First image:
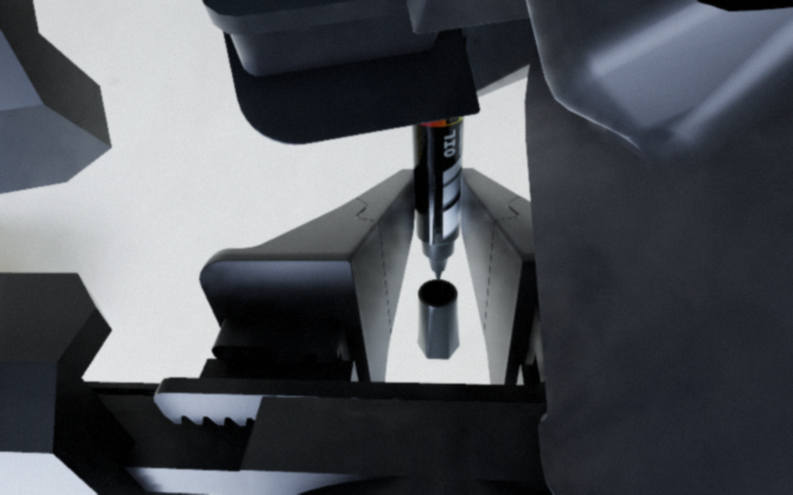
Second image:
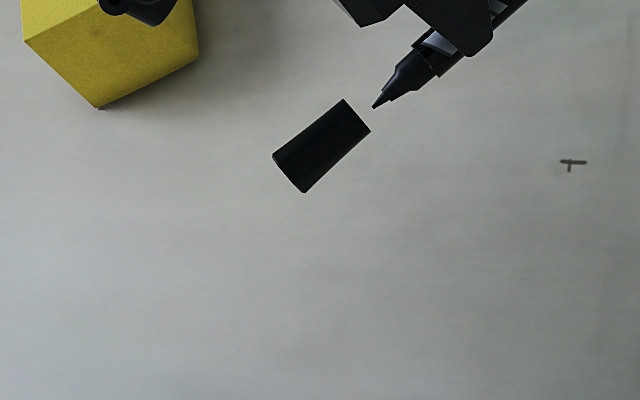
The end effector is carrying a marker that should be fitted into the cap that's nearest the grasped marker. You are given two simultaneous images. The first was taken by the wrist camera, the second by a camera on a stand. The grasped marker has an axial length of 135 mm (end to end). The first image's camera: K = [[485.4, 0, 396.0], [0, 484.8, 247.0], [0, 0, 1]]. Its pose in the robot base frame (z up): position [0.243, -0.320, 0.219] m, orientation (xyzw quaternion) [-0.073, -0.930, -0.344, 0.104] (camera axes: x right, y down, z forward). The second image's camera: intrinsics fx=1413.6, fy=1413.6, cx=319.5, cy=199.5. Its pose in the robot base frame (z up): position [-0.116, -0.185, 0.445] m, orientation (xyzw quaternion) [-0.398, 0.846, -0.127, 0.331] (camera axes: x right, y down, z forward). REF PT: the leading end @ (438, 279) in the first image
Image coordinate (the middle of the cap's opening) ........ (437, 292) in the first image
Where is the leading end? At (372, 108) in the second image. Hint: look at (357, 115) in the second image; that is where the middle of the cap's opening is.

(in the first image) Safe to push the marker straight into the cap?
Yes. It's lined up and straight, so push it straight in.

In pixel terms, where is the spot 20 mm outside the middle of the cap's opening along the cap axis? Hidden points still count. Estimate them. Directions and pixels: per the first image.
(437, 252)

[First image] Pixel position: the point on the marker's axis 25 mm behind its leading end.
(438, 226)

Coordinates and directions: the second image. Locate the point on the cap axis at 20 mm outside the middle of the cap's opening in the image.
(403, 75)

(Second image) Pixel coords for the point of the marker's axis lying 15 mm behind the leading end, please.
(406, 78)

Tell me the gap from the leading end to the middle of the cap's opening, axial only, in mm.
5

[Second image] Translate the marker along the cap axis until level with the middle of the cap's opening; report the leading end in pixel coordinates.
(360, 118)

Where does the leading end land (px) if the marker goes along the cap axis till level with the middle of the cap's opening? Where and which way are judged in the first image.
(438, 289)
